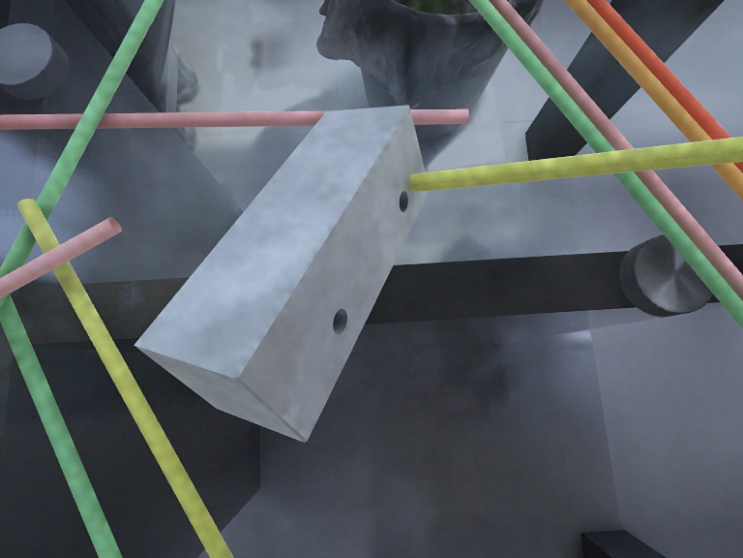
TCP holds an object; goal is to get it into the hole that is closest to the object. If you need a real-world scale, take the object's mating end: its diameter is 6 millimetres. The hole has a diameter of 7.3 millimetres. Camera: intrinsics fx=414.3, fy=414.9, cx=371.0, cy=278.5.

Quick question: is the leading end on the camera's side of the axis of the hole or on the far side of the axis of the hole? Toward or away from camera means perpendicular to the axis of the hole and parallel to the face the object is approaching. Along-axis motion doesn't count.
far side

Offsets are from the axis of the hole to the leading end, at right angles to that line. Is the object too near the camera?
No

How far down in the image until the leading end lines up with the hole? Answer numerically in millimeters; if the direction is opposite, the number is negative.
6

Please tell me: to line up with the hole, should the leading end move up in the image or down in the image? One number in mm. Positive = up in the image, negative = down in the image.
-6

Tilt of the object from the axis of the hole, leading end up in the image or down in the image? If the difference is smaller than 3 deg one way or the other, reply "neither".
down

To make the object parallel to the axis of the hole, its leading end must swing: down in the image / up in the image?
up

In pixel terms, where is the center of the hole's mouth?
(403,201)

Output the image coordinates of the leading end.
(413,183)

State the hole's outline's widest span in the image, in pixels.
22

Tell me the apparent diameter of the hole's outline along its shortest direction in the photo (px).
9

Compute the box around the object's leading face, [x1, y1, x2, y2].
[410, 174, 416, 191]

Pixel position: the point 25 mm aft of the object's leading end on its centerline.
(487,175)

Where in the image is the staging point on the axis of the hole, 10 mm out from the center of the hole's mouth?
(431,202)

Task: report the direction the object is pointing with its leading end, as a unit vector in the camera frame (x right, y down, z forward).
[-0.89, -0.01, 0.46]

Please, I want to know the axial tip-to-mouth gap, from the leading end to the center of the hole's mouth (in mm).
2

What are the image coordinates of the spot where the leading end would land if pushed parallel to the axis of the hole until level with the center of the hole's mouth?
(408,183)
